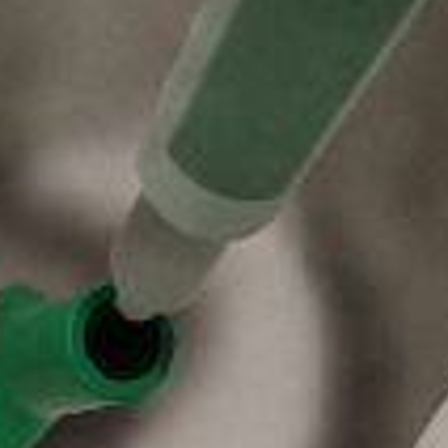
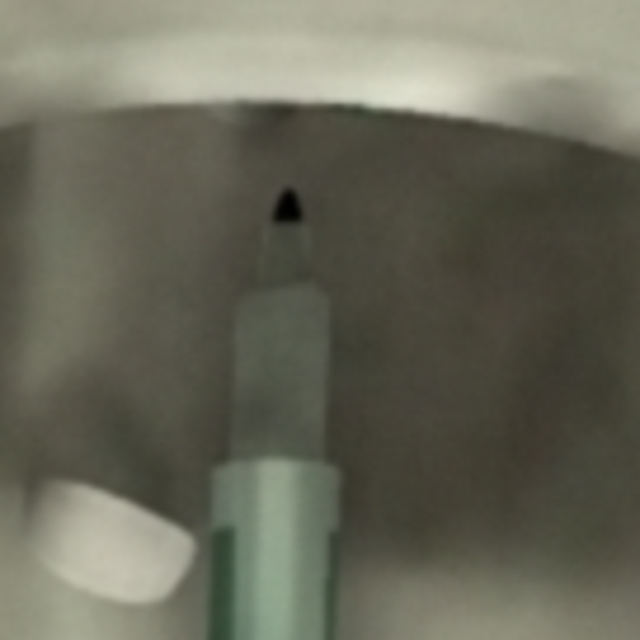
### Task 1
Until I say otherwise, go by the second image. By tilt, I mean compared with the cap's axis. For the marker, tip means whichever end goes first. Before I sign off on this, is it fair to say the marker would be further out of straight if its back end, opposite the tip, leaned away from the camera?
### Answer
No
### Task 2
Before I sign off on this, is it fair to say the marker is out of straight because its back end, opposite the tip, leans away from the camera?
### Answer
No
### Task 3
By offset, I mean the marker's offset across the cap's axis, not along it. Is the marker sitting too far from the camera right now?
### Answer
No
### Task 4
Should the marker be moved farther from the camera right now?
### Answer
Yes
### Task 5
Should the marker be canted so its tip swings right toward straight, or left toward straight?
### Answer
Right
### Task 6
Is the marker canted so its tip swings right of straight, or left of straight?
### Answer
Left
